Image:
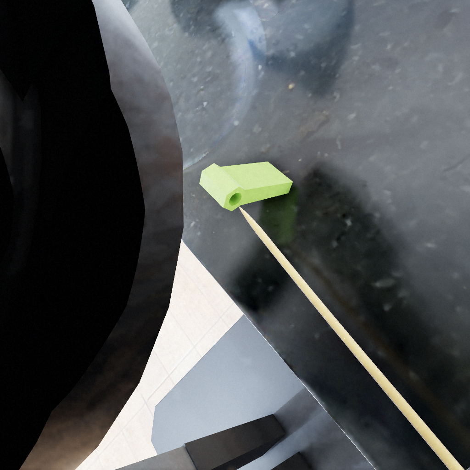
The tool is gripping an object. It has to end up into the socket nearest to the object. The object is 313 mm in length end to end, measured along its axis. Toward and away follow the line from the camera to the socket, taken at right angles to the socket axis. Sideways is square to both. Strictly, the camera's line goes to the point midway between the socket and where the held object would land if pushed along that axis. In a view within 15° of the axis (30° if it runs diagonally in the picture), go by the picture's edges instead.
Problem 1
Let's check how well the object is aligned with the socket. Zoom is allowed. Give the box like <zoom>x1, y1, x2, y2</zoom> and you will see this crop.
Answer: <zoom>170, 170, 270, 270</zoom>
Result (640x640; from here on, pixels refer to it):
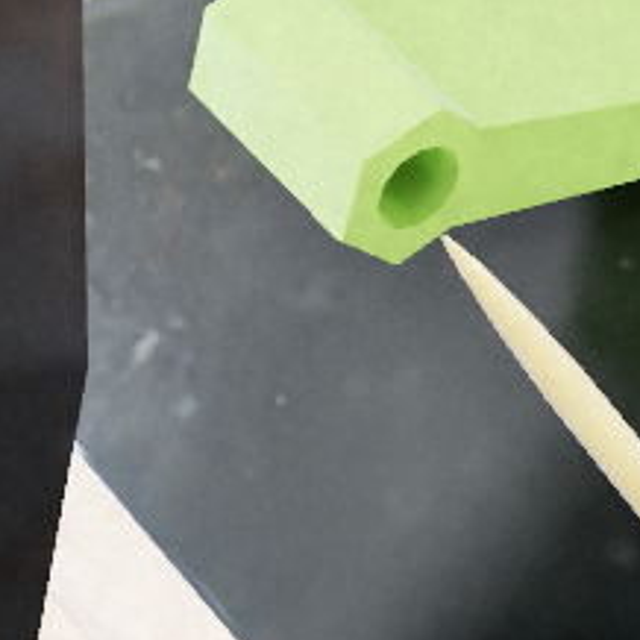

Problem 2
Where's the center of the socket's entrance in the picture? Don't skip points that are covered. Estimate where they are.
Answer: [419, 188]

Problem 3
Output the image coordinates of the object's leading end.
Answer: [444, 237]

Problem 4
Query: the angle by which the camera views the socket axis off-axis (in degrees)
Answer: 53°

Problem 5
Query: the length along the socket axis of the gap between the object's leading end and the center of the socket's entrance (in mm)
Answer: 6.5 mm

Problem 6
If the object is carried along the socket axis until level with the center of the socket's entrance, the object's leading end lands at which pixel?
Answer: [405, 199]

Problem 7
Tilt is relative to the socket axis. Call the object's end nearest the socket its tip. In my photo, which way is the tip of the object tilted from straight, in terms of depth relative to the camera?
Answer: Away from the camera

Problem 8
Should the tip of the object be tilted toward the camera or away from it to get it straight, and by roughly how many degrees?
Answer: Toward the camera, 4°

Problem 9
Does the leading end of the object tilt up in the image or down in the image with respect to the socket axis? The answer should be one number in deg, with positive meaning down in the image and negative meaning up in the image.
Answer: -4

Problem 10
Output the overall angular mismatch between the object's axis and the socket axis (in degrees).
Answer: 6°
